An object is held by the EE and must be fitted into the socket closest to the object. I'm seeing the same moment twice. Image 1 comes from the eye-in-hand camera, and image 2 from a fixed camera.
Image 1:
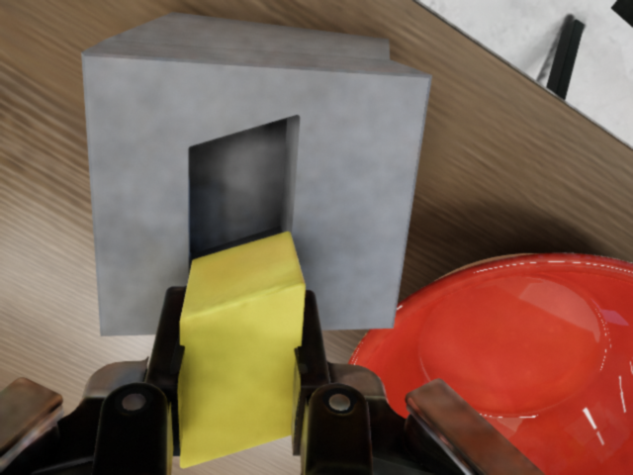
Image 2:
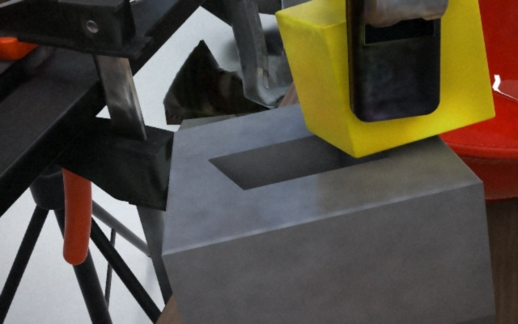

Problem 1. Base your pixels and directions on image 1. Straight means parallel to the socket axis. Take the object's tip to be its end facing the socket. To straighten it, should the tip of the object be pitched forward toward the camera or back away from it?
The tip should be pitched forward toward the camera.

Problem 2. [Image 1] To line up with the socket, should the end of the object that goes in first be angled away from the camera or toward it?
toward

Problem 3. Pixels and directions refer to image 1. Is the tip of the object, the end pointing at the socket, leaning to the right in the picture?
Yes

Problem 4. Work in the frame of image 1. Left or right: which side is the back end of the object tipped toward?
Left

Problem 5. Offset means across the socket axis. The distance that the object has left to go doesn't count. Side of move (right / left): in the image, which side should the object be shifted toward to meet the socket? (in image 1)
Right

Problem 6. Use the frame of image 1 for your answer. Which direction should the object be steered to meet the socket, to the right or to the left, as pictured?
It should be steered to the right.

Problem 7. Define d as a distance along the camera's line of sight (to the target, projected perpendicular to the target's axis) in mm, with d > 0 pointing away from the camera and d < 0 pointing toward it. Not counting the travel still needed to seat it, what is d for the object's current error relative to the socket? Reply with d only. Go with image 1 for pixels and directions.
30
